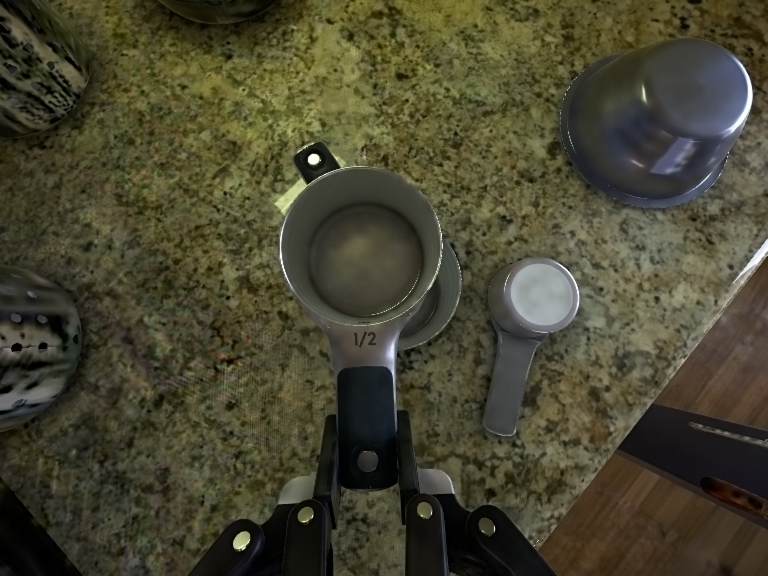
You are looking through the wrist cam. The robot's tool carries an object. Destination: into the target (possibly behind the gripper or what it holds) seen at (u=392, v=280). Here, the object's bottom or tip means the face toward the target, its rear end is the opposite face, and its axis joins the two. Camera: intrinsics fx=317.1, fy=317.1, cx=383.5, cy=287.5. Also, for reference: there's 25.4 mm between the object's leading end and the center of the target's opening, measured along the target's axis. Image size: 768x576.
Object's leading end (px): (365, 259)
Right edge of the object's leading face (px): (424, 259)
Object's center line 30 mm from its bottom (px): (360, 246)
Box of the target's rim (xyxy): [325, 216, 459, 348]
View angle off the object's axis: 11.4°
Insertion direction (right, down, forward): [-0.01, 0.15, 0.99]
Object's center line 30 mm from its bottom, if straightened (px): (361, 243)
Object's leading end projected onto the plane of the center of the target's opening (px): (367, 268)

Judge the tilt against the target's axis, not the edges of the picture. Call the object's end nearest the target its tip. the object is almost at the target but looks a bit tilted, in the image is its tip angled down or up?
its tip is angled up.

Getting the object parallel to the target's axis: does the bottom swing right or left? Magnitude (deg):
Left, 0.6°

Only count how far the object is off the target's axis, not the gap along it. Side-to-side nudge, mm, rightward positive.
15.8 mm

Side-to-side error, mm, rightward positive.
-15.8 mm

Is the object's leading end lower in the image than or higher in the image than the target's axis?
Higher

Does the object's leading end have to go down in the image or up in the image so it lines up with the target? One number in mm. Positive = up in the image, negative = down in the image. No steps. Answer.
-7.4
